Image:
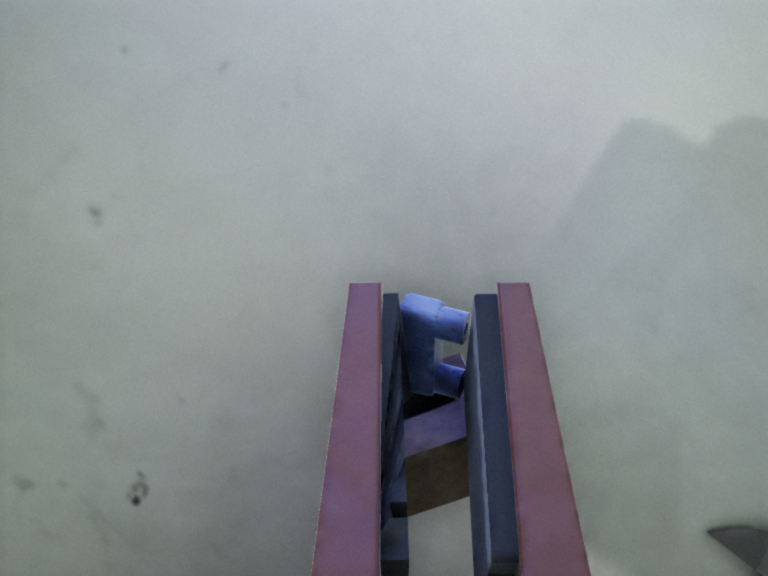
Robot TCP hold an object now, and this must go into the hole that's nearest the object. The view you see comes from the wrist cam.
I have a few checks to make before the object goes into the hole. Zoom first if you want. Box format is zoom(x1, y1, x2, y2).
zoom(290, 260, 530, 500)
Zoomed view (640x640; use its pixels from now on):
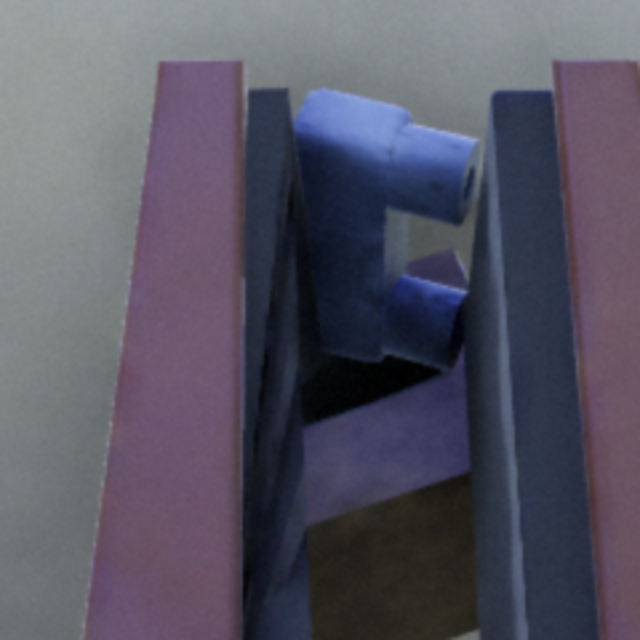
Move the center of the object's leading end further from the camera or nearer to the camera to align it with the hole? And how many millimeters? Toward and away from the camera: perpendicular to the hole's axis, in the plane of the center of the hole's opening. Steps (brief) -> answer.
Leading end at [376, 341], hole at [352, 371]
Gap along the axis ≈ 9.3 mm
Pushed straight in, it lands at [406, 441]
Its miss has a component of 82.3 px nearer to the camera
Scale that way ≈ 12.4 px/mm
Offset = 82.3 / 12.4 = 6.6 mm
Answer: 6.6 mm further
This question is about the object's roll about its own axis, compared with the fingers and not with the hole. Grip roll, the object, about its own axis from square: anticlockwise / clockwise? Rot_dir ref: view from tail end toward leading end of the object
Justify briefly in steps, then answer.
Across its leading end, its midline runs from [297, 320] to [457, 363]
Square in the fingers, that would run from [293, 342] to [460, 341]
So it's rolled about 19° clockwise
Answer: Clockwise
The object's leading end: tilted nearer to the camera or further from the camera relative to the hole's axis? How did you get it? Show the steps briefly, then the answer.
Leading end at [376, 341]
10 mm back along its center line: [380, 229]
If it were straight, that would be at [342, 224]
The difference has a component of 12.8 px nearer to the camera
At about 12.85 px/mm, that's 12.8 / 12.85 = 1.0 mm
Its tail end leans asin(1.0 / 10) = 6° that way, so its leading end points further from the camera
Answer: Further
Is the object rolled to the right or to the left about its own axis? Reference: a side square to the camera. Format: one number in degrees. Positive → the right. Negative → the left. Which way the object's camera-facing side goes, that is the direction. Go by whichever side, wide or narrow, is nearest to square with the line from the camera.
-16
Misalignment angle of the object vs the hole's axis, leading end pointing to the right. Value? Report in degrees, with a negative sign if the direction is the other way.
-11
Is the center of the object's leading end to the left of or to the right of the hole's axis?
Right
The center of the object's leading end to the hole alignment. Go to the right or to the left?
Left
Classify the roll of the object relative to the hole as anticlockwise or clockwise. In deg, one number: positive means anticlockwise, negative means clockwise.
-33
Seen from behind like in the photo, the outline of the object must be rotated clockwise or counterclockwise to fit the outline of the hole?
counterclockwise
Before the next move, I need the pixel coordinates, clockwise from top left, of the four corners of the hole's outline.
[261, 365], [419, 312], [446, 378], [283, 432]
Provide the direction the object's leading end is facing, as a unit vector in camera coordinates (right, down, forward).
[0.02, 0.70, 0.71]
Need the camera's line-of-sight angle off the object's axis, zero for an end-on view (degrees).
38
